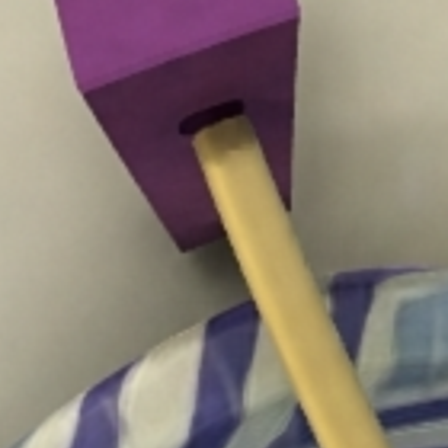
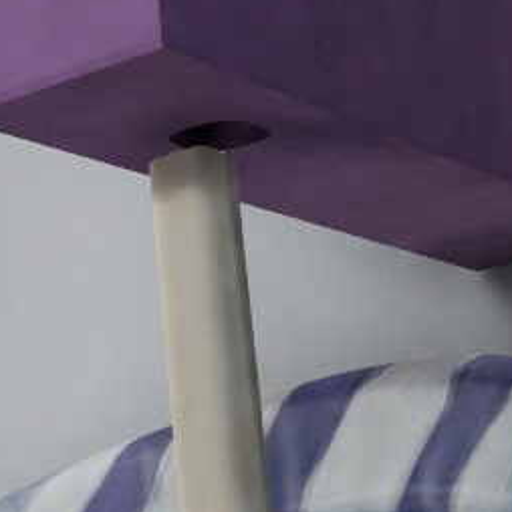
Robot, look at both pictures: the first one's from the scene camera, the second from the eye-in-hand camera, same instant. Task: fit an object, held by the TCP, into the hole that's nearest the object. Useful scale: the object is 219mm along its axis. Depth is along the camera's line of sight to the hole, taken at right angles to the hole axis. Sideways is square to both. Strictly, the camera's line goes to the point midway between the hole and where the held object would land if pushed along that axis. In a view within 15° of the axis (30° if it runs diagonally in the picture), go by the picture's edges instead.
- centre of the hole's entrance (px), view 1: (211, 118)
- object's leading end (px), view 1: (220, 130)
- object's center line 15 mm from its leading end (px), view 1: (287, 297)
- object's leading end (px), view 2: (191, 159)
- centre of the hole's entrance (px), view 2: (219, 136)
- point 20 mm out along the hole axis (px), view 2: (245, 431)
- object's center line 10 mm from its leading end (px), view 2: (206, 307)
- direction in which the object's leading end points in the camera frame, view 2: [-0.10, -0.95, 0.30]
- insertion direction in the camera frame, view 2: [-0.08, -0.96, 0.26]
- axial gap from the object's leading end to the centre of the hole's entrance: 2 mm
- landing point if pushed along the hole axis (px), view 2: (189, 124)
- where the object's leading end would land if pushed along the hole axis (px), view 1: (211, 103)
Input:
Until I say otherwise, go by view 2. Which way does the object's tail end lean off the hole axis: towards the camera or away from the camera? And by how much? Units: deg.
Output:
3° towards
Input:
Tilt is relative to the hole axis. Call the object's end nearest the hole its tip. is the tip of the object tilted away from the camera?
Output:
yes
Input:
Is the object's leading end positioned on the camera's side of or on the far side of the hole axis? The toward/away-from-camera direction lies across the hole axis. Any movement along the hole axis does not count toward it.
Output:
camera's side
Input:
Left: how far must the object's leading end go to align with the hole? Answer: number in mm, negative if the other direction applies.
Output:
-2
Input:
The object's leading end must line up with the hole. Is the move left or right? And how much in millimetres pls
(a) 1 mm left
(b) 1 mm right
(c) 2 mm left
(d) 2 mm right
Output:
d
